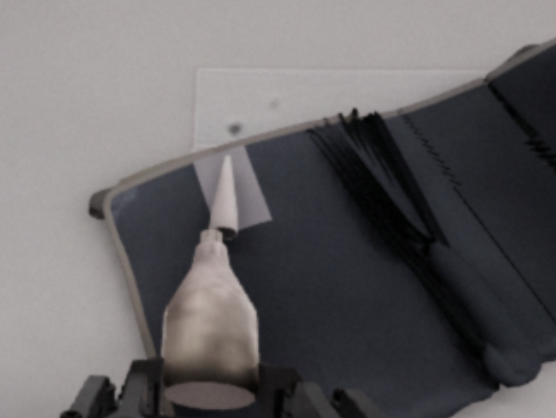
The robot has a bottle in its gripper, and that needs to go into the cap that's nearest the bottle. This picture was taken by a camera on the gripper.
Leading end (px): (211, 235)
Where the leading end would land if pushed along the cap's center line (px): (212, 226)
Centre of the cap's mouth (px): (223, 233)
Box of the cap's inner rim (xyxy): [210, 227, 235, 238]
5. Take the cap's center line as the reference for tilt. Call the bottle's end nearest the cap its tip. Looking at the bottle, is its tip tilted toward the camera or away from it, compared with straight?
away
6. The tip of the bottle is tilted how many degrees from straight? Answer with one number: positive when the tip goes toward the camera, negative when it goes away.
-8°
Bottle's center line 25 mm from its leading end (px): (210, 276)
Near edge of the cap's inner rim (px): (223, 227)
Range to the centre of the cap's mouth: 26.7 cm
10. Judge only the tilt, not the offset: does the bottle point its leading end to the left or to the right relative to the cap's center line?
Left
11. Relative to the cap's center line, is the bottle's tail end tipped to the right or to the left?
Right
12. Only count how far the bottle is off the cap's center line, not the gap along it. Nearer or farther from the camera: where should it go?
farther
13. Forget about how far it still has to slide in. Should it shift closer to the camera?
No
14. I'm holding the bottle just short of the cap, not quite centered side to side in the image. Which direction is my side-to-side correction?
Rightward.
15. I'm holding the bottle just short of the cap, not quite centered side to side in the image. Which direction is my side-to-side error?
Leftward.
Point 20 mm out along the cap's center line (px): (221, 267)
